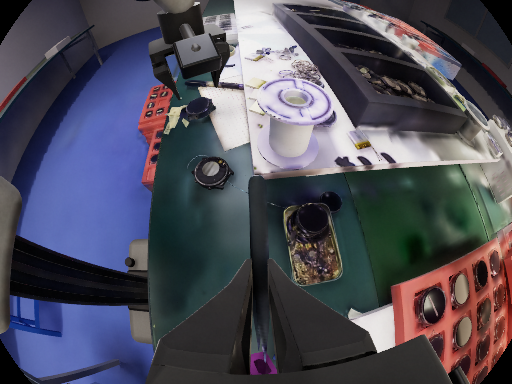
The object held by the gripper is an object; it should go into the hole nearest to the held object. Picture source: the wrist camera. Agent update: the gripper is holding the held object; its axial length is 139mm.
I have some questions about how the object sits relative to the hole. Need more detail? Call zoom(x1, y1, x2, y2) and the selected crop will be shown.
zoom(210, 284, 310, 384)
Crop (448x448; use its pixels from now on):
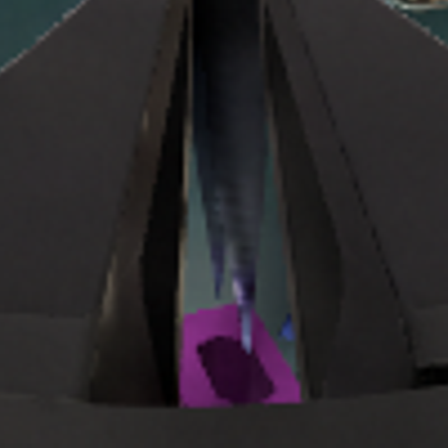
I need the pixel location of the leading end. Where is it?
[232, 323]
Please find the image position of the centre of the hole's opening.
[234, 369]
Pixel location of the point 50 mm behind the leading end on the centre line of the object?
[228, 139]
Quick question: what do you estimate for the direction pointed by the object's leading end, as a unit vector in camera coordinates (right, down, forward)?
[0.03, 0.99, 0.17]
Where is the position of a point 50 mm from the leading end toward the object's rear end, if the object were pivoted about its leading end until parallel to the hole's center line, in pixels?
[231, 112]
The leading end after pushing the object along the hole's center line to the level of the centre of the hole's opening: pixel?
[232, 330]
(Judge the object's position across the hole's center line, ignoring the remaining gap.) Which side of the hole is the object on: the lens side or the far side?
the far side
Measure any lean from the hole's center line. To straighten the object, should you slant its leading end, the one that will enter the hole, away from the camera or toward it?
toward
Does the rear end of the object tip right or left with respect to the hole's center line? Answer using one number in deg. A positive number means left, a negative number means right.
1
